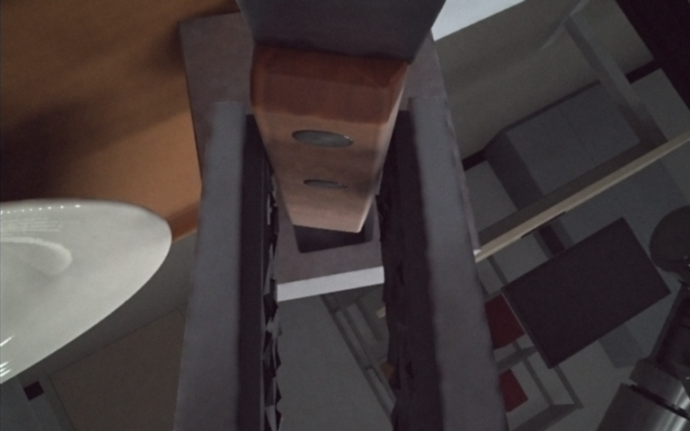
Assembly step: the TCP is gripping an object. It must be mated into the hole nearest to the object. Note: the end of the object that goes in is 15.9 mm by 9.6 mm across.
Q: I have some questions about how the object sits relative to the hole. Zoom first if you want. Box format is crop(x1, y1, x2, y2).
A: crop(230, 80, 460, 310)
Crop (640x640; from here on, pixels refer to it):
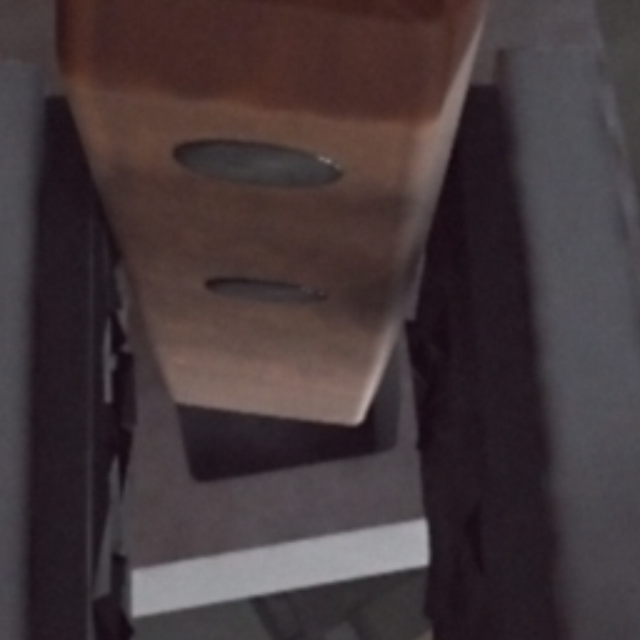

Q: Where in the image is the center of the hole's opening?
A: (290, 391)

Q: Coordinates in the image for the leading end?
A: (281, 354)

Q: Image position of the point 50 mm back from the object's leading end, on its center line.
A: (283, 230)

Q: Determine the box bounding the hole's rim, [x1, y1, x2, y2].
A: [167, 303, 400, 482]

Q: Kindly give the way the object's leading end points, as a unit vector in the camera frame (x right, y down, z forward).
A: [-0.02, 0.12, 0.99]

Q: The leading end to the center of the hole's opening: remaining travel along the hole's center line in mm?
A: Unclear from nearly end-on: roughly 10 to 28 mm. A side view would help.

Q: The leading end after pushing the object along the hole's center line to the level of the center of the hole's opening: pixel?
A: (271, 396)

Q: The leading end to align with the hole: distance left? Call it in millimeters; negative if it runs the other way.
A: -1.6

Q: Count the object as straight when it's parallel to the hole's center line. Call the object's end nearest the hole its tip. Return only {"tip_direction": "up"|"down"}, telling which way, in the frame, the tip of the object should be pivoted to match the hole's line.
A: {"tip_direction": "down"}

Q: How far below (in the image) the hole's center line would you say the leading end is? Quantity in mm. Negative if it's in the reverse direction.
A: 0.5

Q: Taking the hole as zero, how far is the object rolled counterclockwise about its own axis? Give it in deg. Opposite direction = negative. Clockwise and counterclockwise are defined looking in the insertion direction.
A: -17

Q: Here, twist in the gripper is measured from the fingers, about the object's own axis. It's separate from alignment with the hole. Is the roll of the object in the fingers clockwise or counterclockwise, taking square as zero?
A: Clockwise

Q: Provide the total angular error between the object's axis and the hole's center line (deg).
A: 7°
